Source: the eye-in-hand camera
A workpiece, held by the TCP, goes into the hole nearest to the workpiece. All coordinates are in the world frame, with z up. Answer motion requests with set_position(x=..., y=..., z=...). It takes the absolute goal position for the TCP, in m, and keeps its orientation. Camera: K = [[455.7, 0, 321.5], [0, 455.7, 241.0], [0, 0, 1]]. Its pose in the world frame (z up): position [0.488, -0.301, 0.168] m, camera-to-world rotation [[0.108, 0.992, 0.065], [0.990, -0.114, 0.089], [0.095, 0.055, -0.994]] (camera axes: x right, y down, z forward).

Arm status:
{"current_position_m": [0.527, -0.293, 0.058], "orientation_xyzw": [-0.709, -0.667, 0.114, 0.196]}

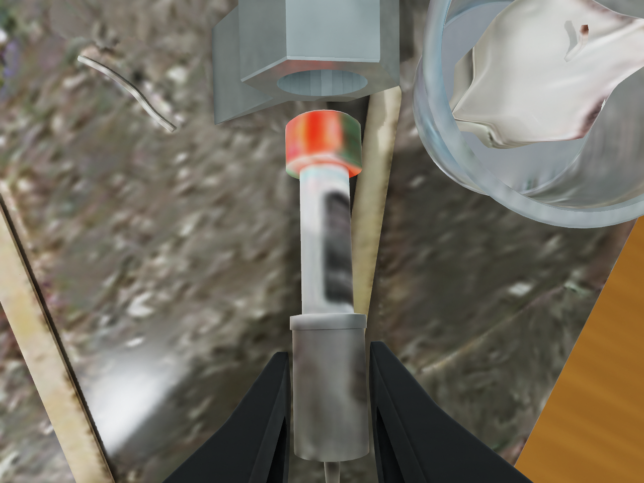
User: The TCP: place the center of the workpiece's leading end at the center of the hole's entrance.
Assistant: set_position(x=0.518, y=-0.293, z=0.064)
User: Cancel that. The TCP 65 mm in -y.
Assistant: set_position(x=0.527, y=-0.358, z=0.058)
